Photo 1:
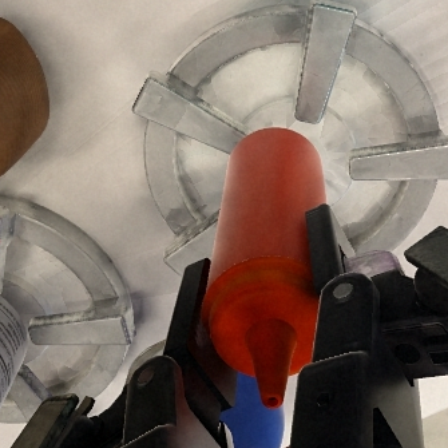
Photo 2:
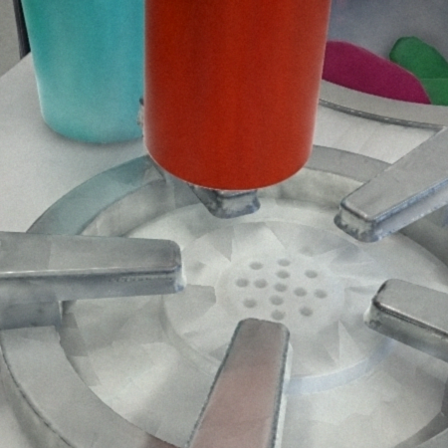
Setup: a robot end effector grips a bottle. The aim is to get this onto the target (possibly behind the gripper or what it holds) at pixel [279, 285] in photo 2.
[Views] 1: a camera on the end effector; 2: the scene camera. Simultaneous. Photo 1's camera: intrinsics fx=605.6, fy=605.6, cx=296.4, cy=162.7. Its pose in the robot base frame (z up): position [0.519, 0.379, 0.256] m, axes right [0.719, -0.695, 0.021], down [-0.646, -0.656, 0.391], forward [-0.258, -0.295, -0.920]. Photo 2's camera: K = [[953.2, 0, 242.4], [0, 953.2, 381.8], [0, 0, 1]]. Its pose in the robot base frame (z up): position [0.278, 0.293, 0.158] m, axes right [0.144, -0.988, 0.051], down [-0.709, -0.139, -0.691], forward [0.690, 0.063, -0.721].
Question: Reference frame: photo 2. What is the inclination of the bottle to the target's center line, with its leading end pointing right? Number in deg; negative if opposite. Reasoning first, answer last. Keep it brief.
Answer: Leading end at x=227, y=143
20 mm back along its center line: x=234, y=55
If it were straight, that would be at x=231, y=54
The difference has a component of 2.4 px right
At about 5.1 px/mm, that's 2.4 / 5.1 = 0.5 mm
Its back end leans asin(0.5 / 20) = 1° that way, so its leading end points left
=> -1

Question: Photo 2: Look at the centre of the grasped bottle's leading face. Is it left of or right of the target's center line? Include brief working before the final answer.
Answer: Leading end at x=227, y=143, target at x=279, y=285
Gap along the axis ≈ 34.2 mm
Pushed straight on, it lands at x=222, y=269
Its miss has a component of 58.1 px left
Scale that way ≈ 4.25 px/mm
Offset = 58.1 / 4.25 = 13.7 mm
=> Left

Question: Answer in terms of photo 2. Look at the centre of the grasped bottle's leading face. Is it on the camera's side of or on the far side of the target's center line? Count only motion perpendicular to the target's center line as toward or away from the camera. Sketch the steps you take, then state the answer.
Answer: Photo 2: leading end at x=227, y=143, target at x=279, y=285
Photo 1: leading end at x=274, y=170, target at x=293, y=164
Let g be the gap along the axis, d the offset away from photo 2's camera, and s the offset to the right in photo 2
s ≈ -13.7 mm
In photo 2 it looks 28.7 mm out along the axis: 0.76 g + 0.64 d + 0.03 s = 28.7
In photo 1 it looks 1.9 mm out along the axis: 0.39 g - 0.68 d + 0.62 s = 1.9
Solving: g = 34.5 mm, d = 4.5 mm
=> Far side

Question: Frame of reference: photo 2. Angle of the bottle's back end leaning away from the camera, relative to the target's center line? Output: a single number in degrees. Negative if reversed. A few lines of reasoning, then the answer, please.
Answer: If it were straight, the bottle would be seen about 58° from end-on
It's seen about 57° from end-on
Its back end leans 58 - 57 = 1° towards the camera, so its leading end points away from the camera
=> -1
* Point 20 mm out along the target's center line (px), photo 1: x=294, y=183
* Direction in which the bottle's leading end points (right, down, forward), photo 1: [-0.03, -0.42, 0.91]
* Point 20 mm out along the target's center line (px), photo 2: x=286, y=215
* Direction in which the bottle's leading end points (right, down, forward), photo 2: [-0.07, 0.68, 0.73]
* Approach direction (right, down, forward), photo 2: [-0.05, 0.69, 0.72]
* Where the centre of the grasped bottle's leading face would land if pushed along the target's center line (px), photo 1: x=275, y=138
